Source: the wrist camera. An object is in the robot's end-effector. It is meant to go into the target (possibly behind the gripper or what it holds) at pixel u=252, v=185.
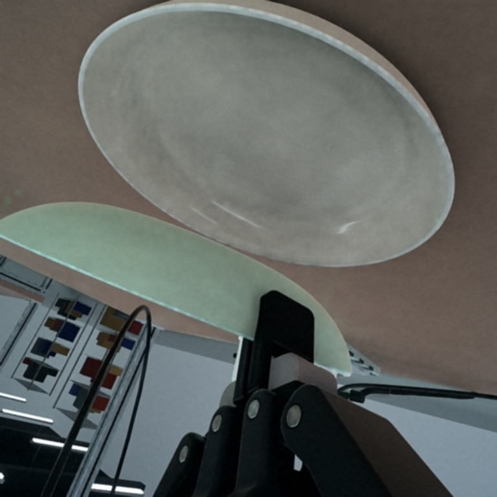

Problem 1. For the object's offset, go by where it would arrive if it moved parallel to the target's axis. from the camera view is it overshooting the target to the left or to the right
to the left
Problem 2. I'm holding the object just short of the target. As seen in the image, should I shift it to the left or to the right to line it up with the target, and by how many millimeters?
To the right, 11.8 mm
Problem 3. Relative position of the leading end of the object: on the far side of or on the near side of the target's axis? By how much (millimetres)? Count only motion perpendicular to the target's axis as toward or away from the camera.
Far side, 28.7 mm
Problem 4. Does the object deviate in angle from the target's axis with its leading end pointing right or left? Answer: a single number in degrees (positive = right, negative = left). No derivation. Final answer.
1
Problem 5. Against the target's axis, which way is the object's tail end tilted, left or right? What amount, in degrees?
Left, 1°
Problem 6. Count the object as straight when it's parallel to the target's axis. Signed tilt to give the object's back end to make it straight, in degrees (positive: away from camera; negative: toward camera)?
-12°
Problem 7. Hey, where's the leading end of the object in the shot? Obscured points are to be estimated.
(202, 253)
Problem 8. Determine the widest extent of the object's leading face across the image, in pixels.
237 px
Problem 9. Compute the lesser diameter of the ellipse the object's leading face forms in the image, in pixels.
28 px
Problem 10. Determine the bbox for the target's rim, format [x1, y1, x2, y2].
[82, 11, 448, 265]
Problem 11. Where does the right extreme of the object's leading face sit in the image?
(305, 295)
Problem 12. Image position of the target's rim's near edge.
(320, 39)
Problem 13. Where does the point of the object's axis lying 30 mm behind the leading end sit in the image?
(182, 301)
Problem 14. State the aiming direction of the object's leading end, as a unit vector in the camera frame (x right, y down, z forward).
[0.37, -0.91, 0.17]
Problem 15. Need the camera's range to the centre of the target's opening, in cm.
21.2 cm
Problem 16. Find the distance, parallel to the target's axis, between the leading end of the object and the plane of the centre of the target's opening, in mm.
38.4 mm
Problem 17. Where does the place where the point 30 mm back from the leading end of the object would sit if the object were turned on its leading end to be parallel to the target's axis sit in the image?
(182, 300)
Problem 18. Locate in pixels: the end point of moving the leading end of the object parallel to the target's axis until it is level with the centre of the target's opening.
(224, 199)
